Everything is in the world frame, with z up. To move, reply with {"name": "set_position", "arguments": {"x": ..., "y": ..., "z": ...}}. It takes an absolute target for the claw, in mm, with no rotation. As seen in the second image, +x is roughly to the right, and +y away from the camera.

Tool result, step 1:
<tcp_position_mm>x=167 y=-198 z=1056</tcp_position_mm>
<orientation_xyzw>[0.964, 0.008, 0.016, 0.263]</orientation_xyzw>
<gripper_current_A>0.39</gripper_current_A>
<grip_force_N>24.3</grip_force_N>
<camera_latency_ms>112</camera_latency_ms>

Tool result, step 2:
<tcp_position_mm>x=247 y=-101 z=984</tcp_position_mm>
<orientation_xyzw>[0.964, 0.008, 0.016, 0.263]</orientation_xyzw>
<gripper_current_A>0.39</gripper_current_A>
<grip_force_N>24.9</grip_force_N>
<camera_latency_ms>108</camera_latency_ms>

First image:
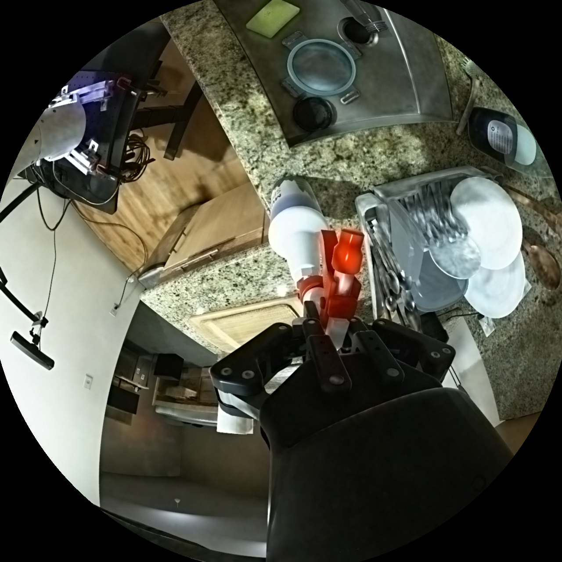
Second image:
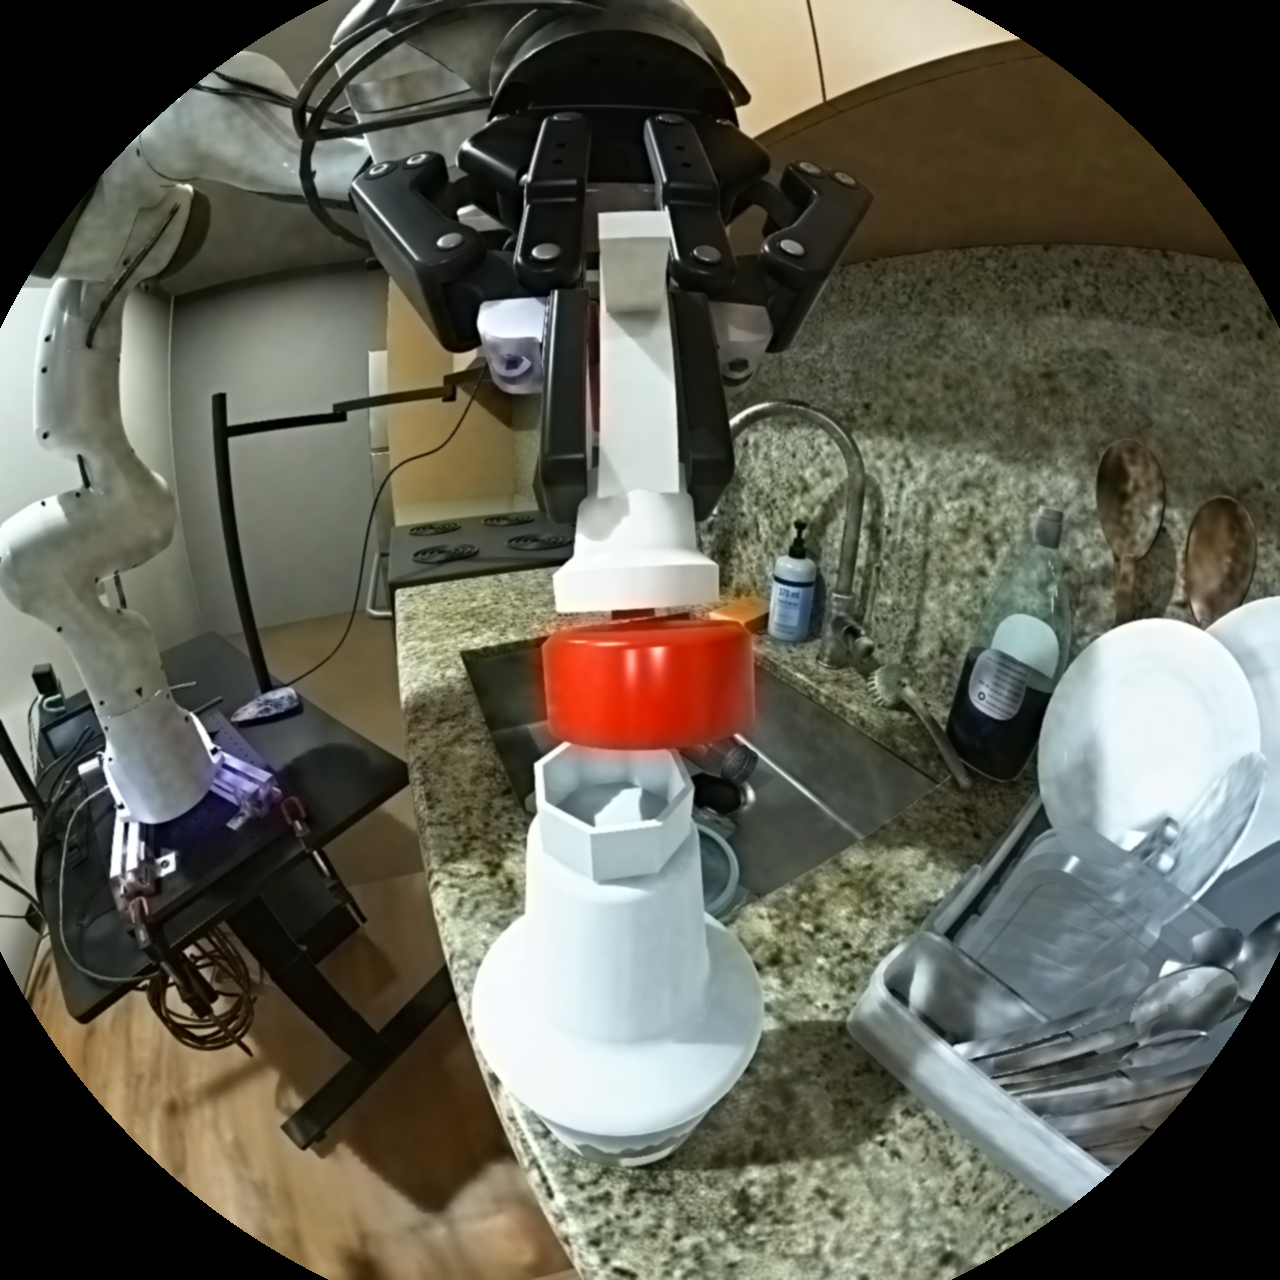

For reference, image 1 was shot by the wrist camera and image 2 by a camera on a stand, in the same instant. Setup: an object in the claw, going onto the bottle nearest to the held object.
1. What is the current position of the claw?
x=247 y=-101 z=984
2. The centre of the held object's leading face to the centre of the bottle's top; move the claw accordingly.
{"name": "set_position", "arguments": {"x": 240, "y": -103, "z": 974}}
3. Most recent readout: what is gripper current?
0.39 A
